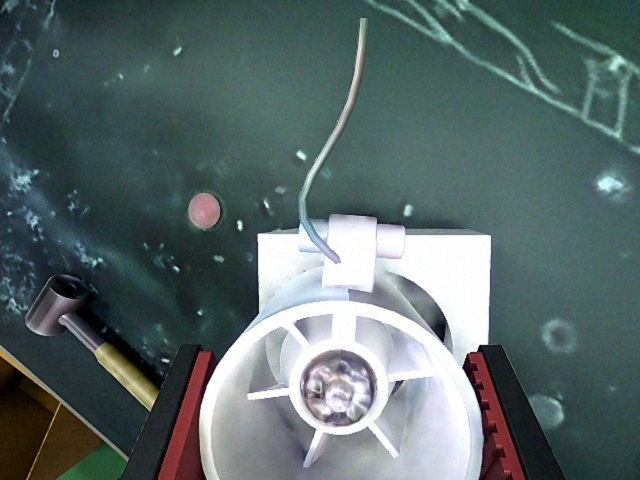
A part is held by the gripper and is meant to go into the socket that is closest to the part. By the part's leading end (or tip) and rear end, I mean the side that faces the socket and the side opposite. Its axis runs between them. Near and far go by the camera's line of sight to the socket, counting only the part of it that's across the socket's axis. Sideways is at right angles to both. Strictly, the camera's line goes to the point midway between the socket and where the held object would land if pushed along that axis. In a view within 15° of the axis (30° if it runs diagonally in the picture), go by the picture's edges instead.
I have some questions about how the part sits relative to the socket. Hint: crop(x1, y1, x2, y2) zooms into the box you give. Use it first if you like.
crop(220, 130, 550, 460)
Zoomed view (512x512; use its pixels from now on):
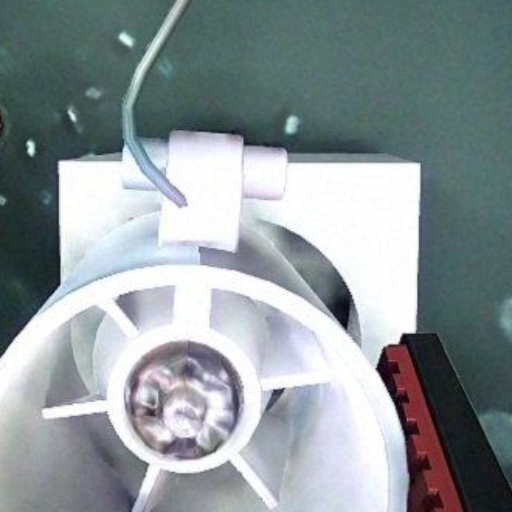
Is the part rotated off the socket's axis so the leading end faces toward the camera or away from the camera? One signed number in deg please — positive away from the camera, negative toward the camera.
4
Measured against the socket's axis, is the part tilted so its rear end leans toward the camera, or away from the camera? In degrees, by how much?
toward, 4 degrees
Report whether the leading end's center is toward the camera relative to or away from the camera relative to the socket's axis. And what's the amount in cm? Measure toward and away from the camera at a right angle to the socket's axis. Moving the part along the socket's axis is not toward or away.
0.0 cm
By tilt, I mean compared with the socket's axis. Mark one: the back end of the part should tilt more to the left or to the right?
left
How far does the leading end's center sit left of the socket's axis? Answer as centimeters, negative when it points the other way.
1.1
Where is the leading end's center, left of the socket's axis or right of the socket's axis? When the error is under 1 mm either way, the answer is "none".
left
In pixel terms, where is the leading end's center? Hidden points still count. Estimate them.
x=184, y=332
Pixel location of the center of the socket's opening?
x=235, y=334
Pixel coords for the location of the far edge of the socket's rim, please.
x=193, y=436
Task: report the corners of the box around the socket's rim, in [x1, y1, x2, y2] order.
[121, 215, 361, 449]
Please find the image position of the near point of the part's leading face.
x=229, y=216
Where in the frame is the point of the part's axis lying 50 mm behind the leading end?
x=183, y=461
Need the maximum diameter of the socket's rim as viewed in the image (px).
246 px
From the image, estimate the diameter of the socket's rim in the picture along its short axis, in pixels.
226 px
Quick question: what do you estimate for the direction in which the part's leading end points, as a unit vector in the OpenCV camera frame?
[0.05, -0.07, 1.00]
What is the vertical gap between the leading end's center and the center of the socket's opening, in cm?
1.3 cm
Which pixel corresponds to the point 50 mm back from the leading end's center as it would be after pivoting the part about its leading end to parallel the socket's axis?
x=117, y=457
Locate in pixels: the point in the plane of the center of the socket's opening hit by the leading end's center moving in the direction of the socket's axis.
x=193, y=315
